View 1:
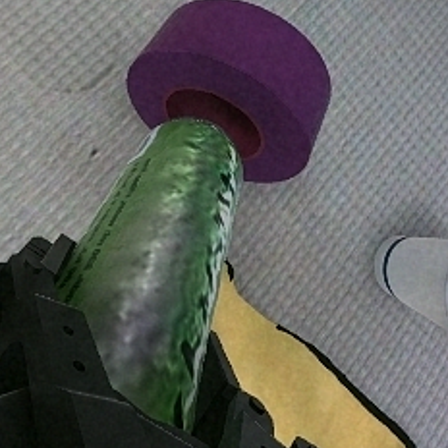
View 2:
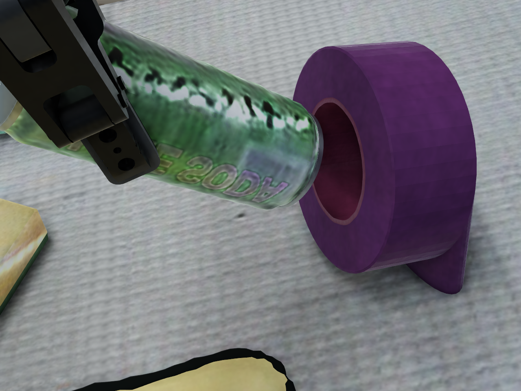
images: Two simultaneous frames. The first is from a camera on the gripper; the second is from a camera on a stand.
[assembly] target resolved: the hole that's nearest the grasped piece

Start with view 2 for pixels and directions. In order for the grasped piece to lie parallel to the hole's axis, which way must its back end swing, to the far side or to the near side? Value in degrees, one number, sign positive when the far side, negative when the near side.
19
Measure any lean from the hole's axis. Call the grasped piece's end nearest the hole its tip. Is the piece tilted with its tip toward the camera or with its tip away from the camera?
It's tilted 19° with its tip away from the camera.
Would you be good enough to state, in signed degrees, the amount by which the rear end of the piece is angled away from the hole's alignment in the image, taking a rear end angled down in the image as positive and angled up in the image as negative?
-21°
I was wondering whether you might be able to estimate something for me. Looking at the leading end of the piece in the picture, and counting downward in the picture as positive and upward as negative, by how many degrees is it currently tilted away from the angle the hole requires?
+21°
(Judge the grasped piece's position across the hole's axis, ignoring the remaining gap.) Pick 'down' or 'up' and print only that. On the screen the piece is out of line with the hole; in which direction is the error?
up
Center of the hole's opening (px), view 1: (211,126)
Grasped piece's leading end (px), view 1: (193,157)
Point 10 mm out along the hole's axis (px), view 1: (204,139)
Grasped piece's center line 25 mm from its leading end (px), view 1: (182,185)
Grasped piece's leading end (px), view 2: (288,158)
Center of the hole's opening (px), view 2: (333,161)
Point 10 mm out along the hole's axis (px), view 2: (316,164)
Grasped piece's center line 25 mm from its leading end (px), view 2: (249,145)
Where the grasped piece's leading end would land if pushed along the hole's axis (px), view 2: (334,152)
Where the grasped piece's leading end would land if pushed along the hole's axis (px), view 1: (213,122)
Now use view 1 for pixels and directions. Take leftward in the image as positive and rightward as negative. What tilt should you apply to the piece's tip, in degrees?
-4°
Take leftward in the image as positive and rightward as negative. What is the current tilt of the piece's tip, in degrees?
4°
